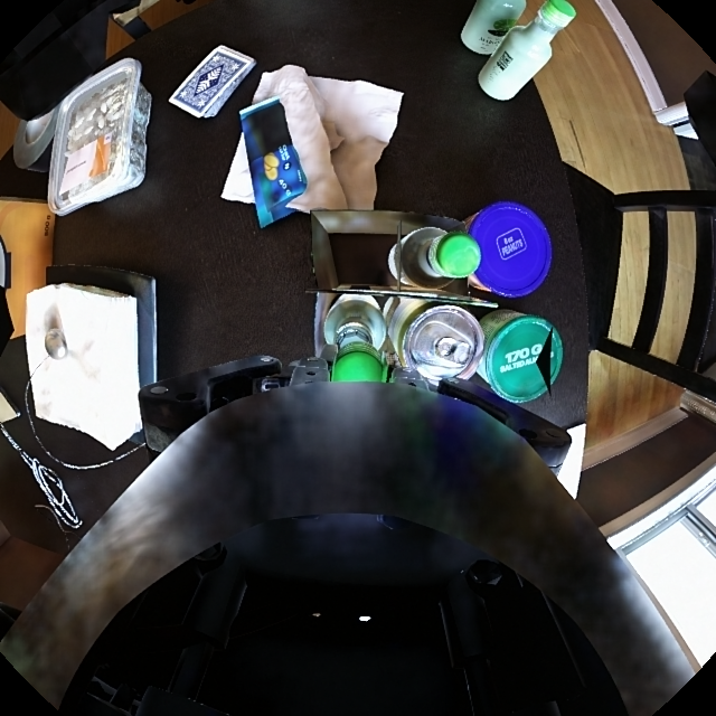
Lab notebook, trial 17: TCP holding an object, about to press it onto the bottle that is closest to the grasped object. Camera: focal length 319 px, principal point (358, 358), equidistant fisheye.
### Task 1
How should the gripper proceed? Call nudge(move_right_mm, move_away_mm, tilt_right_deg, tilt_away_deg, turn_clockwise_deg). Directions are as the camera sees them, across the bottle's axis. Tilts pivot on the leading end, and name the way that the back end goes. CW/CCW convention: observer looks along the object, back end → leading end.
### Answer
nudge(-2.7, -5.0, 0, -3, 0)

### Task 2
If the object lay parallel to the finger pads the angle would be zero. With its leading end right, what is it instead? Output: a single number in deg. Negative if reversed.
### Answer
0
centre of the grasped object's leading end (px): (358, 363)
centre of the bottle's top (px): (353, 351)
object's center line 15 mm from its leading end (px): (357, 373)
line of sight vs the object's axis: 20°
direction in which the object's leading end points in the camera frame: [0.01, -0.32, 0.95]

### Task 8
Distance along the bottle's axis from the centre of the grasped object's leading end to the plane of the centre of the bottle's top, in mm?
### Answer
Unclear from nearly end-on: about 0 to 14 mm. A side view would settle it.
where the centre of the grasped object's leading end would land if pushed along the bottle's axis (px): (358, 360)
